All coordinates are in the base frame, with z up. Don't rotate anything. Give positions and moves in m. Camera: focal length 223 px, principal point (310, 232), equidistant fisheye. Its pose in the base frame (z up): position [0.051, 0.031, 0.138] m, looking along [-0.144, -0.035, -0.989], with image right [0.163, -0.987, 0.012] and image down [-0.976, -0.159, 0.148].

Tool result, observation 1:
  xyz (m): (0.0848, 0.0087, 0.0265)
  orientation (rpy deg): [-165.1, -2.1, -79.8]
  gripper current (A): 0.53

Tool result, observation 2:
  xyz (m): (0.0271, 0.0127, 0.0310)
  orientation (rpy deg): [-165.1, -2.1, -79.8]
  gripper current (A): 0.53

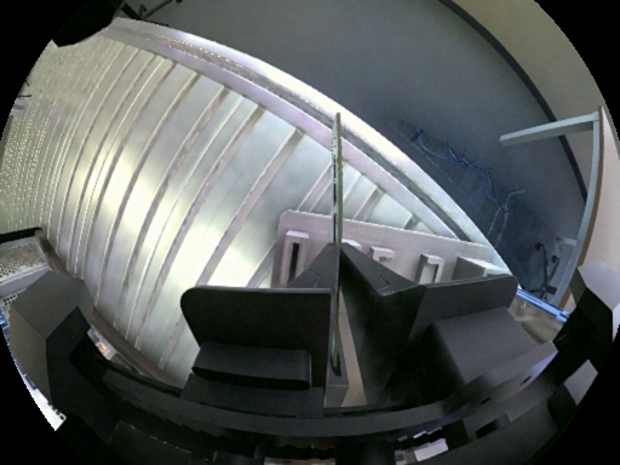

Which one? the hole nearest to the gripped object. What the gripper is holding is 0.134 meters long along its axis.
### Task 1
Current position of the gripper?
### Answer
(0.0271, 0.0127, 0.0310)

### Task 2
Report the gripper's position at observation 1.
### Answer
(0.0848, 0.0087, 0.0265)
